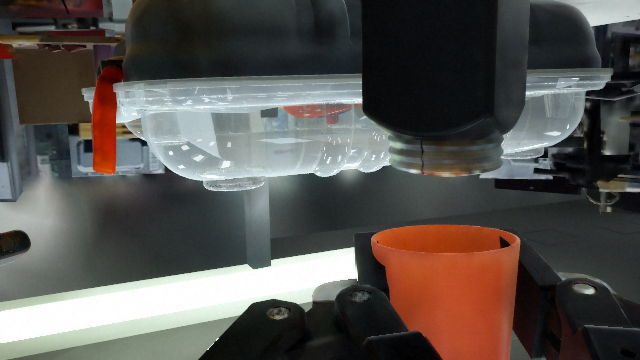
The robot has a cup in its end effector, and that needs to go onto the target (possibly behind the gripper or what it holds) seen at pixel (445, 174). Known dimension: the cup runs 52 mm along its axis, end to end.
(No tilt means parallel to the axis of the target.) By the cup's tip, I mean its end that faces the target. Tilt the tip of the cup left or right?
Right

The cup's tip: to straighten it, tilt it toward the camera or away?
Toward, by 4°.
